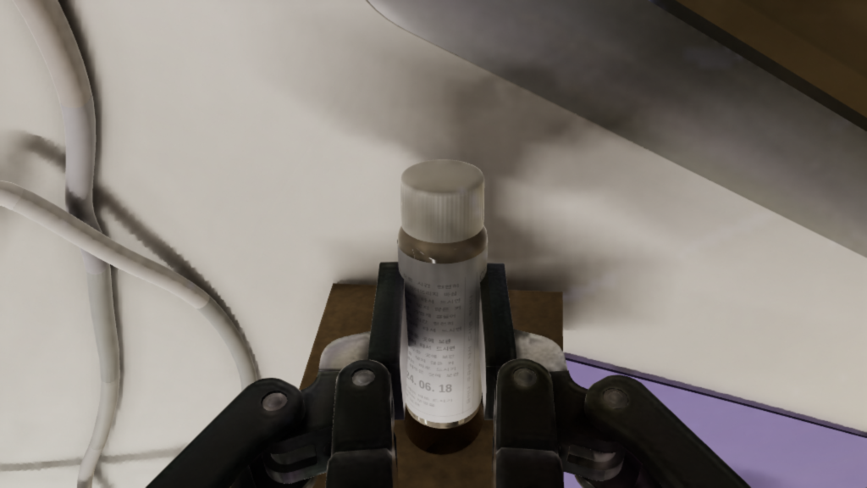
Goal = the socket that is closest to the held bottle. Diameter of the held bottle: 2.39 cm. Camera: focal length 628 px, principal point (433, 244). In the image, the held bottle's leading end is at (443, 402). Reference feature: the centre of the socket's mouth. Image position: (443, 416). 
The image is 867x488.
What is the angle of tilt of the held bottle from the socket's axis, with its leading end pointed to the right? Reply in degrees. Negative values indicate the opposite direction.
-7.5

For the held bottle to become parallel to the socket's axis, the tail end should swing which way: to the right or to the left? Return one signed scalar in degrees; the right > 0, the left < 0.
-7.5

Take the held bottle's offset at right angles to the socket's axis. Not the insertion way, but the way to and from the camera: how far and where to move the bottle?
1.8 mm closer to the camera

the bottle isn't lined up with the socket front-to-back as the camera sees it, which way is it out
back, away from the camera

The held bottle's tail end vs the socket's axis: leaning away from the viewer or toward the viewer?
away

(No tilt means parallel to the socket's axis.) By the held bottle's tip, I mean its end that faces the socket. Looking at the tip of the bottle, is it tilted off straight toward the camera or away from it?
Toward

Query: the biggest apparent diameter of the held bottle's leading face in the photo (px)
75 px

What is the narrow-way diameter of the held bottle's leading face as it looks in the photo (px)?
54 px

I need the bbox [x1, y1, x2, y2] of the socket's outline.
[403, 381, 483, 454]

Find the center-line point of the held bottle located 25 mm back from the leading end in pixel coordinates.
(442, 340)

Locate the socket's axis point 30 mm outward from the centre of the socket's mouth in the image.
(433, 363)

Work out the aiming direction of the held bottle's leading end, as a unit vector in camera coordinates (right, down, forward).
[0.01, 0.86, 0.51]

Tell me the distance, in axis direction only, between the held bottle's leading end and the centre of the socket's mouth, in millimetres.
5.0 mm

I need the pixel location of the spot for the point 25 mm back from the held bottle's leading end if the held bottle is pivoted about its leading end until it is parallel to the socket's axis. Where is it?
(434, 357)

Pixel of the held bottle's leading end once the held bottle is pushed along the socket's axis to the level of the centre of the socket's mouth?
(444, 410)
